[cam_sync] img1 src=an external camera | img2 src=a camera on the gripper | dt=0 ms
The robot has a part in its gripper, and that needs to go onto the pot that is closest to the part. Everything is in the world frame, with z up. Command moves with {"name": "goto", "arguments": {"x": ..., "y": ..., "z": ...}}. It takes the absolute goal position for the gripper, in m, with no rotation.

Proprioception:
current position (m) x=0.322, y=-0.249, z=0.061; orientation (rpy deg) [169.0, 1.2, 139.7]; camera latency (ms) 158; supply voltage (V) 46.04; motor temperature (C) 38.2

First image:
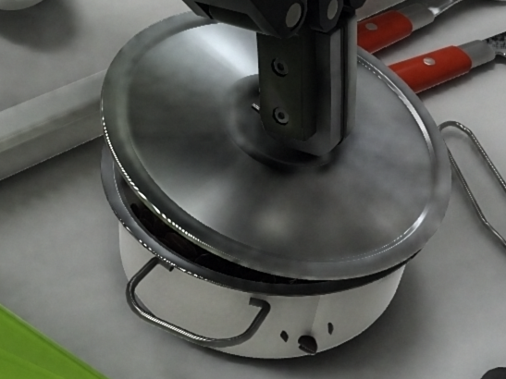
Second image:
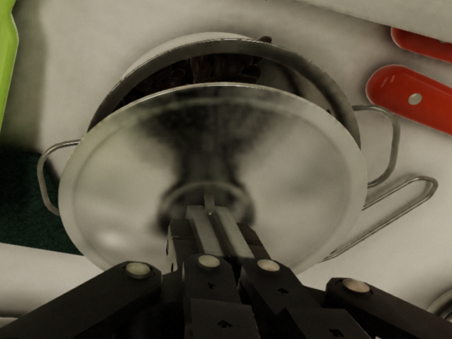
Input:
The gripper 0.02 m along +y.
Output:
{"name": "goto", "arguments": {"x": 0.322, "y": -0.229, "z": 0.061}}
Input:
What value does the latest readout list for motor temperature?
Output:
38.2 C
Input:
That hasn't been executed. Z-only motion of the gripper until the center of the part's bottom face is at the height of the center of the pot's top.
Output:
{"name": "goto", "arguments": {"x": 0.322, "y": -0.249, "z": 0.043}}
